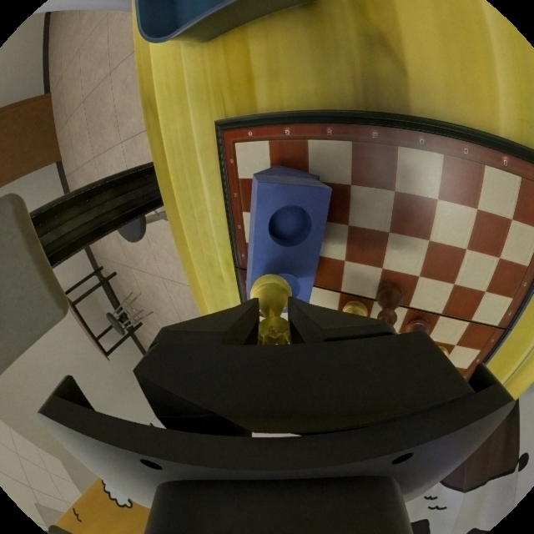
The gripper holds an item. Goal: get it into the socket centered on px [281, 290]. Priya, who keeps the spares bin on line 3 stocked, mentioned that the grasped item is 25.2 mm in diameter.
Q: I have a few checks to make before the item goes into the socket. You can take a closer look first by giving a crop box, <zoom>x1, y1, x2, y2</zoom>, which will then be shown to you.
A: <zoom>200, 210, 360, 370</zoom>
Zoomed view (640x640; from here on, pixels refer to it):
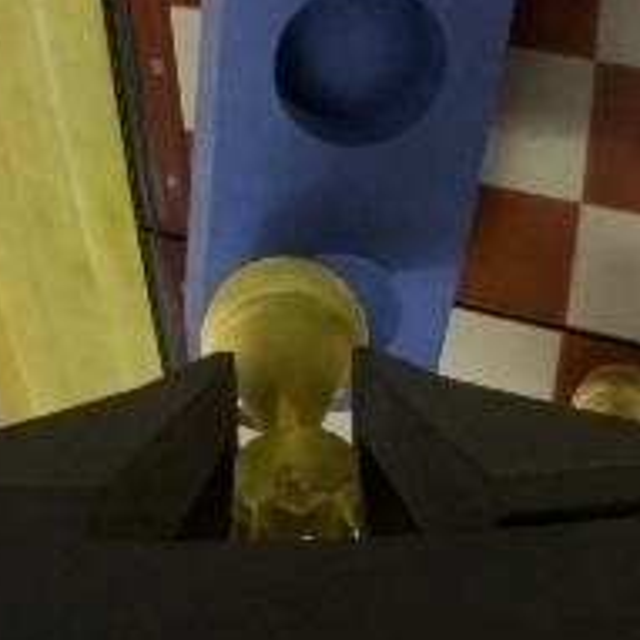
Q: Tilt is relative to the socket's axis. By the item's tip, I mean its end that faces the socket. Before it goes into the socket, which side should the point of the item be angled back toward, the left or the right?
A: It should be angled back toward the left.
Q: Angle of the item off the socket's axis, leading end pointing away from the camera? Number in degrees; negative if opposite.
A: -1
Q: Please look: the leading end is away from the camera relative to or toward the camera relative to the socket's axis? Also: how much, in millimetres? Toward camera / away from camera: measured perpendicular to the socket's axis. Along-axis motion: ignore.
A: 16.6 mm toward
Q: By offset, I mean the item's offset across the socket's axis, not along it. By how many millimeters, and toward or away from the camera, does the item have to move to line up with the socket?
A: 16.6 mm away from the camera.
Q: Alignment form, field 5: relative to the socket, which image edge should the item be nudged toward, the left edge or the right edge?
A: Right edge
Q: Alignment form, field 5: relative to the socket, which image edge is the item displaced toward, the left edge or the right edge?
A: Left edge
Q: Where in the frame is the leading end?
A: (281, 314)
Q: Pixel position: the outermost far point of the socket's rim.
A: (343, 377)
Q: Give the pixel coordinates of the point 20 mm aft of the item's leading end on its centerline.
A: (289, 402)
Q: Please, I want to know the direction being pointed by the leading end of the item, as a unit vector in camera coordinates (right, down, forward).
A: [-0.04, -0.54, 0.84]
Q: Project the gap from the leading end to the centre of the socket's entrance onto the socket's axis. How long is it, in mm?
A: 17.0 mm
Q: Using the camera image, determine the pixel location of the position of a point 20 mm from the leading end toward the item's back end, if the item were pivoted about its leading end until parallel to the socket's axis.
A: (303, 396)
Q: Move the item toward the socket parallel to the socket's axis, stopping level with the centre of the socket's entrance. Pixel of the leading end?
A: (266, 258)
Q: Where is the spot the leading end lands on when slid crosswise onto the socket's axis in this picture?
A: (346, 379)
